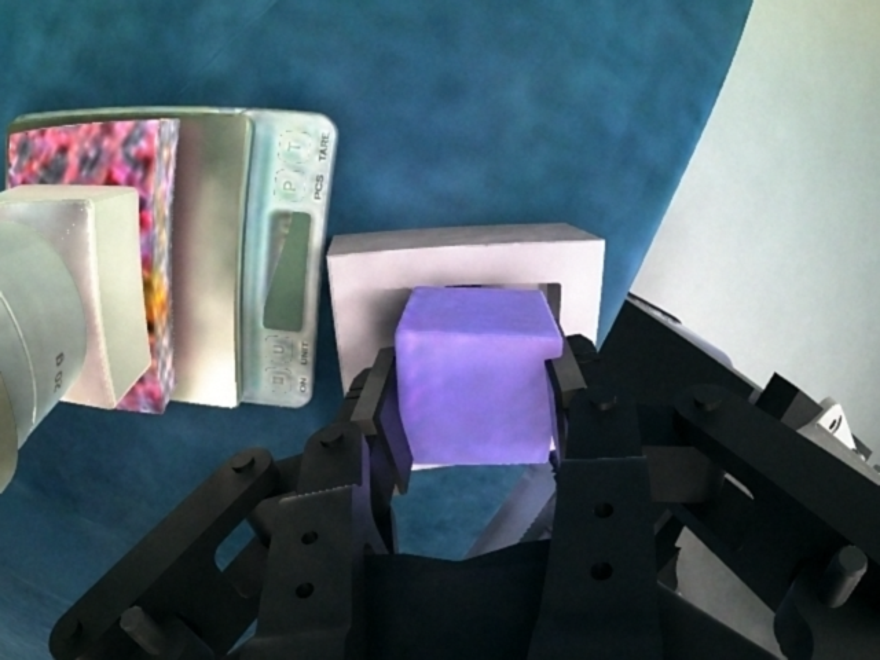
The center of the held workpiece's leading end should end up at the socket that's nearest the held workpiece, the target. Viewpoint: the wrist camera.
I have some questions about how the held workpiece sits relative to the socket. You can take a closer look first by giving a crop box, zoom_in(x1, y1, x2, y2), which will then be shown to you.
zoom_in(300, 170, 640, 510)
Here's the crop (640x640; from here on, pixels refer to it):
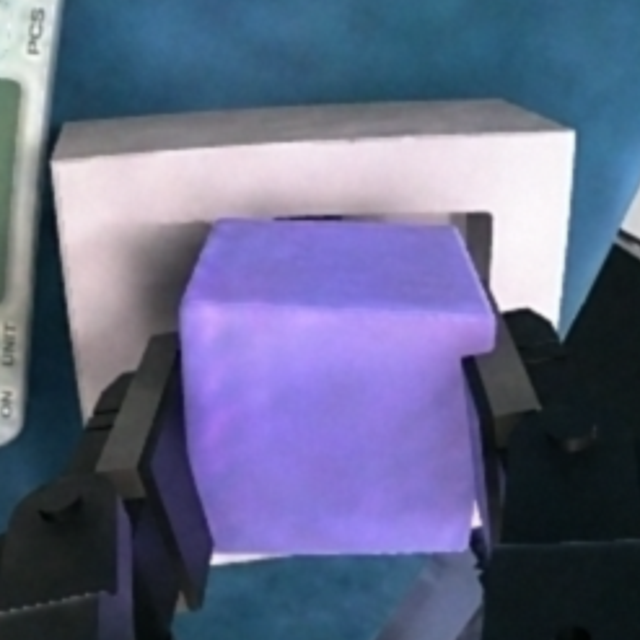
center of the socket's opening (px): (382, 316)
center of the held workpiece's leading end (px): (335, 324)
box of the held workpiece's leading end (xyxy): [210, 216, 460, 421]
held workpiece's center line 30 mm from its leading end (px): (336, 423)
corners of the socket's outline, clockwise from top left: (265, 218), (496, 202), (481, 400), (271, 425)
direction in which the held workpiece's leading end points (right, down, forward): [0.07, -0.40, 0.92]
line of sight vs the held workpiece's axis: 25°
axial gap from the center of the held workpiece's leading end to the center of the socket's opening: 5.9 mm
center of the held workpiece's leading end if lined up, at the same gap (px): (392, 331)
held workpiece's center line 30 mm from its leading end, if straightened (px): (390, 418)

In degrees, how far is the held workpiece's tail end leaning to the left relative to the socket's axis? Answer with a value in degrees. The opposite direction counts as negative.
13

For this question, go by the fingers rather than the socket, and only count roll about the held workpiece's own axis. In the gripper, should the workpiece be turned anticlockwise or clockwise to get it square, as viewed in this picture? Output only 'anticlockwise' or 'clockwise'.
anticlockwise

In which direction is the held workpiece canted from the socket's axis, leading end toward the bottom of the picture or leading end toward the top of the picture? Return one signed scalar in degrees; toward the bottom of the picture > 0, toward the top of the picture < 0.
-1

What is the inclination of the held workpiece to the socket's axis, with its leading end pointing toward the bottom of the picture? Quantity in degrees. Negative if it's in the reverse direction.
-1

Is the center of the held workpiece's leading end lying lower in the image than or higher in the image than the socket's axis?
higher

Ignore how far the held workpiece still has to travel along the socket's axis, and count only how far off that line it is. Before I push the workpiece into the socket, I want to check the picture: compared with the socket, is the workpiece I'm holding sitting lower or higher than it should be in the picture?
higher

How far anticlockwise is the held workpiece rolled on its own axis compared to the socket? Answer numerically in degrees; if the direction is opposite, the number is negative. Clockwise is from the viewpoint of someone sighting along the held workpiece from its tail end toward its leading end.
0

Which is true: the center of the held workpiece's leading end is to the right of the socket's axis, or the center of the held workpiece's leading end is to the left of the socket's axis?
left

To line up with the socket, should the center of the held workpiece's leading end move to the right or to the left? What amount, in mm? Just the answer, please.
right, 9.6 mm
